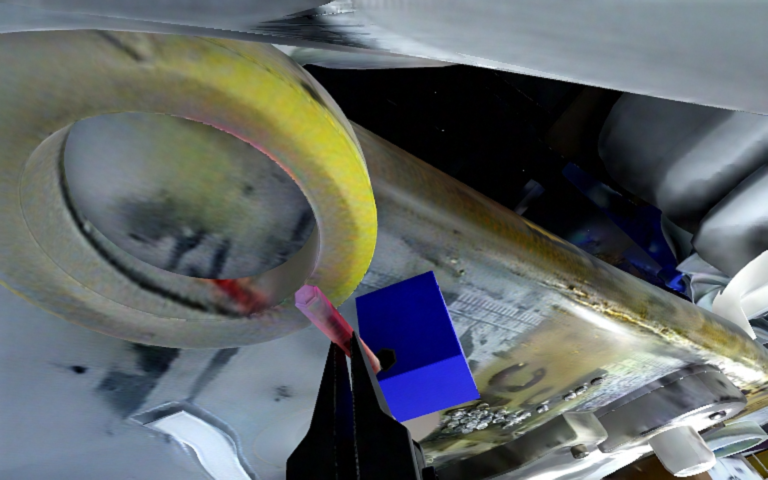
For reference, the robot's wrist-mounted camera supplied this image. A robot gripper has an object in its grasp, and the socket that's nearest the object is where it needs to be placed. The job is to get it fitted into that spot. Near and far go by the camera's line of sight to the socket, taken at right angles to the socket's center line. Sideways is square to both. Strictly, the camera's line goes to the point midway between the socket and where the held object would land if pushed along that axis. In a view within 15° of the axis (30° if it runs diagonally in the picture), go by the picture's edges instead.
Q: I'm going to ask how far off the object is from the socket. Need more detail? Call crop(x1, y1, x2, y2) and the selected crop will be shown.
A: crop(340, 330, 440, 430)
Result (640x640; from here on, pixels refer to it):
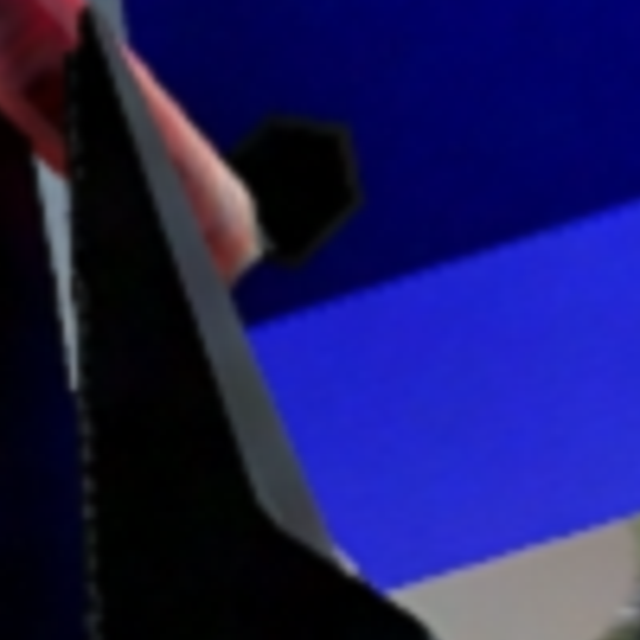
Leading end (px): [212, 242]
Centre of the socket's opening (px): [283, 188]
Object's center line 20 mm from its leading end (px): [111, 133]
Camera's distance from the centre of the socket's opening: 14.5 cm
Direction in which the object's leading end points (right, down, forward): [0.25, 0.58, 0.77]
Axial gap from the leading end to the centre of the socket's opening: 2.0 mm
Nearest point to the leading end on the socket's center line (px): [272, 173]
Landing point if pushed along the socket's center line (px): [224, 256]
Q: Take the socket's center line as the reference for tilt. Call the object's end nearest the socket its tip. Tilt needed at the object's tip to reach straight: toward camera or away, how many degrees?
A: Toward, 10°
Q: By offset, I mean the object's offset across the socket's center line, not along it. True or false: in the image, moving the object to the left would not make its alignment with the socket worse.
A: False
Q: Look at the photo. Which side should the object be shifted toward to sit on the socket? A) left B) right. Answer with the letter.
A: B
